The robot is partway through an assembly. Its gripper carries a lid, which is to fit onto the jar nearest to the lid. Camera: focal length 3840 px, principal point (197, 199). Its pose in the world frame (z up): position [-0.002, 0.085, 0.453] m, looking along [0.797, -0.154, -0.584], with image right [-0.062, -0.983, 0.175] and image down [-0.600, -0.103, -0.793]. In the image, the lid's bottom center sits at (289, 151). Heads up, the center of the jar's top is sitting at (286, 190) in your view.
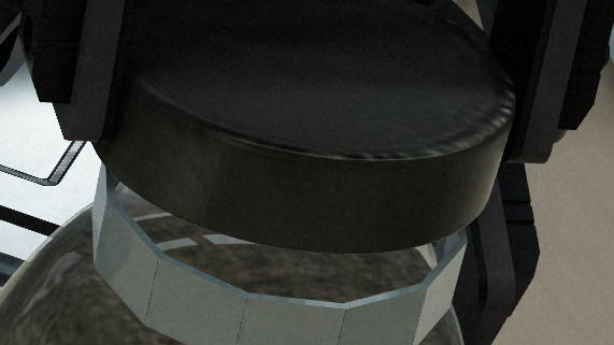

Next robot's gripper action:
Tilt the lid's top 2.2 deg right and 7.5 deg towards the camera, pivoting on its bottom. Move the lid 0.0042 m towards the camera. Then push it straight on.

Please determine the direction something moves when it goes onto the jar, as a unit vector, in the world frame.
[0.00, 0.00, -1.00]

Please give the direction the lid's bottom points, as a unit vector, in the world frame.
[-0.14, -0.01, -0.99]

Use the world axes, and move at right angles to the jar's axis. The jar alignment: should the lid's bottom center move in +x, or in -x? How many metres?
-x, 0.0043 m

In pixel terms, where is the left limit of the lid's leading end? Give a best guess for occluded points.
(89, 111)

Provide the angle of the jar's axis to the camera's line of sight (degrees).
54.7 deg

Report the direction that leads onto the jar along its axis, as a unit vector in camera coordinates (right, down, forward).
[-0.17, 0.79, 0.58]

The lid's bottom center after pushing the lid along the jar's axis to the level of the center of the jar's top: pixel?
(284, 174)
